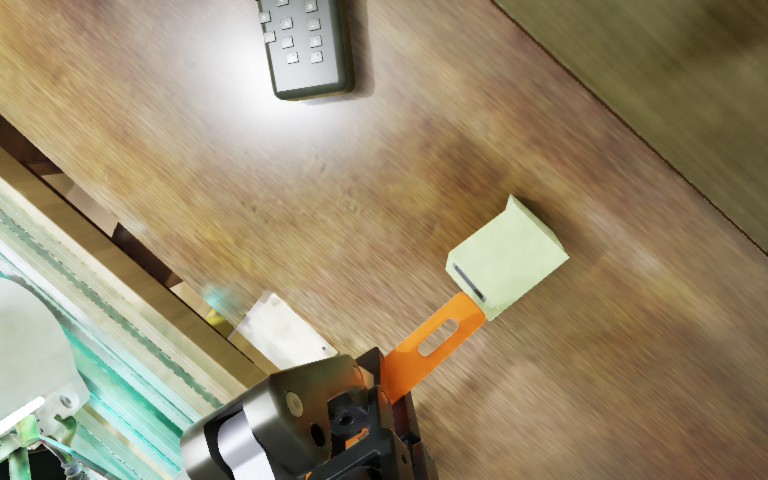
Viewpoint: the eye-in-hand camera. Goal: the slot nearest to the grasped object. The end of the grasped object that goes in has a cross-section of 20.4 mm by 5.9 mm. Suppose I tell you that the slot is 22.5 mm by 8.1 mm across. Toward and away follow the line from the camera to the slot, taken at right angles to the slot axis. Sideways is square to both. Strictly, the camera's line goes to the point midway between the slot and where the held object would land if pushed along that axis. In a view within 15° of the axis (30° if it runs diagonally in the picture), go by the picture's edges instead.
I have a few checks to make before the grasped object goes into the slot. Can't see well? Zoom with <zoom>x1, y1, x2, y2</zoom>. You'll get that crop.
<zoom>320, 210, 530, 420</zoom>
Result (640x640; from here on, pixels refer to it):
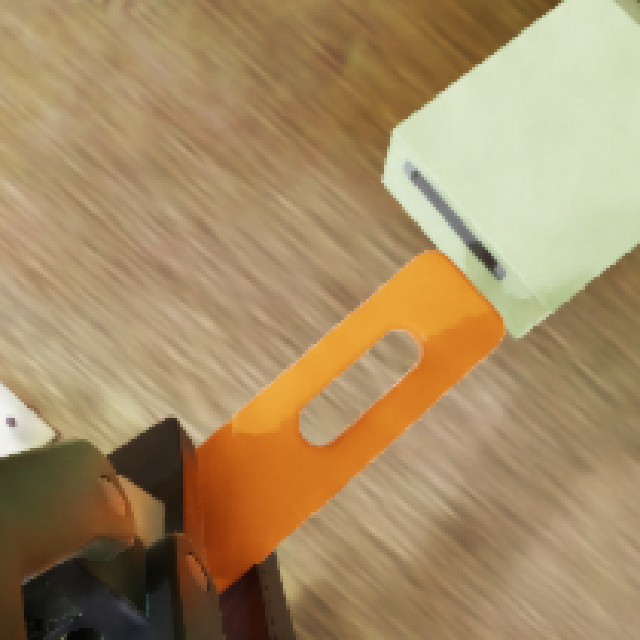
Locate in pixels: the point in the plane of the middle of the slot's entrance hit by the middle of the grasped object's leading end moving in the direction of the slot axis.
(496, 266)
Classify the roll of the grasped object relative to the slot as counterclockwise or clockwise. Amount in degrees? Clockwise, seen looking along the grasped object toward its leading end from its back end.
Clockwise, 6.1 degrees
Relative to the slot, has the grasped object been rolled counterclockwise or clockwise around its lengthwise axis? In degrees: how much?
Clockwise, 6.1 degrees
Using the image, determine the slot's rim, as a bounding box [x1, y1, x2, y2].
[410, 166, 498, 273]
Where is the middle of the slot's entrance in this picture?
(452, 219)
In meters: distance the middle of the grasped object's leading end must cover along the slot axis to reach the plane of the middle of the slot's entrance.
0.006 m
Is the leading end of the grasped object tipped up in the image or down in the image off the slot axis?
Up
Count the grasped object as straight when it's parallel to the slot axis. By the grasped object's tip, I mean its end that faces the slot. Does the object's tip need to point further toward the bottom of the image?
Yes
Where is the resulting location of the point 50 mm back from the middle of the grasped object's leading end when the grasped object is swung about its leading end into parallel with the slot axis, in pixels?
(246, 463)
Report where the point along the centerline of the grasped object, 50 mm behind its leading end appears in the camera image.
(259, 478)
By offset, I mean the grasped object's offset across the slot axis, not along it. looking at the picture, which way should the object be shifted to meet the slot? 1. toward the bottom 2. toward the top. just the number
2
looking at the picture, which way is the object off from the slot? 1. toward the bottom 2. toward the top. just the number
1
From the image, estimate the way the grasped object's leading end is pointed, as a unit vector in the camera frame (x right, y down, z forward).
[0.77, -0.60, 0.23]
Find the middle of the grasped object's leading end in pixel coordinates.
(472, 286)
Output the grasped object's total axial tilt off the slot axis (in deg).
5.9 degrees
